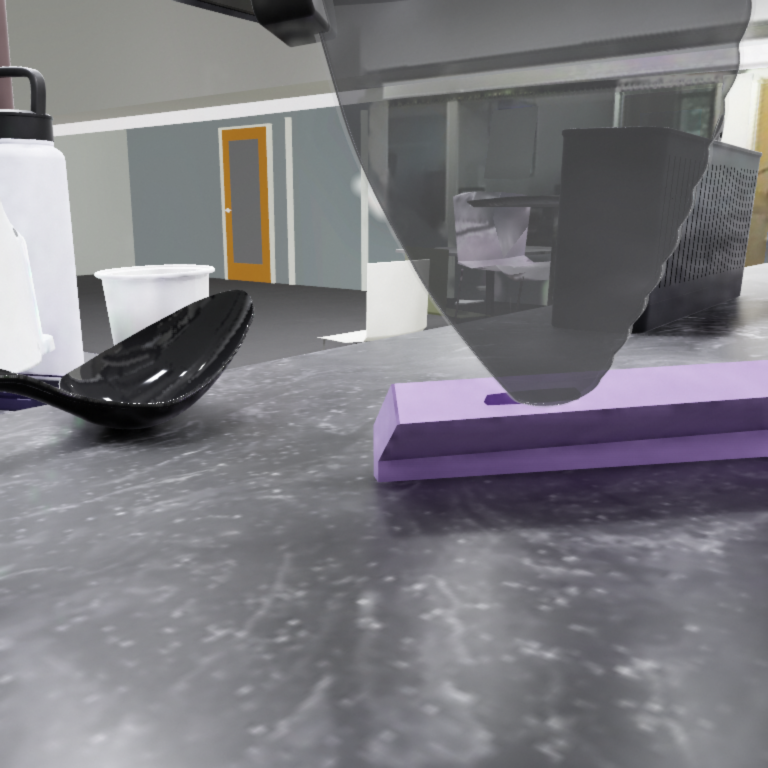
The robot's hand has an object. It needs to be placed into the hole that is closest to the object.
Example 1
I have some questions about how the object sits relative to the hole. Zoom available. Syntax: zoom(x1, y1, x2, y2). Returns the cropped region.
zoom(328, 60, 768, 500)
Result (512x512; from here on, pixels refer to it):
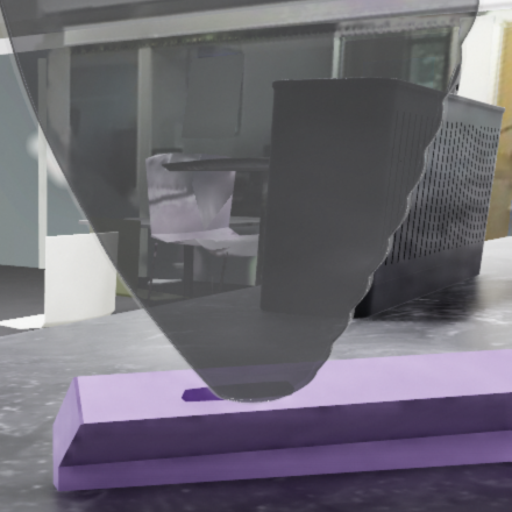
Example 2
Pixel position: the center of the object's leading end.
(265, 401)
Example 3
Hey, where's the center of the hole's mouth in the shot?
(238, 391)
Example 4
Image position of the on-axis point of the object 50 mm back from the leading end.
(260, 244)
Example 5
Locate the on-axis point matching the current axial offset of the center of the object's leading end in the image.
(243, 385)
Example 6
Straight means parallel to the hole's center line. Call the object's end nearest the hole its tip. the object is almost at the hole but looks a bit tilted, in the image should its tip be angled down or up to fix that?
its tip should be angled up.
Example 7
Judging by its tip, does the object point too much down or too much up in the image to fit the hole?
down
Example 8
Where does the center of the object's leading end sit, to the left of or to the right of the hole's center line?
Right
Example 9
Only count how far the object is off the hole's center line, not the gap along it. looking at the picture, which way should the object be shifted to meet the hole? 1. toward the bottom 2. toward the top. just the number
2
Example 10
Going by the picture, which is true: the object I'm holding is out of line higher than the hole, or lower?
lower
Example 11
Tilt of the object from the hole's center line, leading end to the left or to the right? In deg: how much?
Right, 20°
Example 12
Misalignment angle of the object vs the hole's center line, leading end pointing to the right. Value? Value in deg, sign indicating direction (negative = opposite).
20
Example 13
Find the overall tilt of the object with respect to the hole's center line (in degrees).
22°
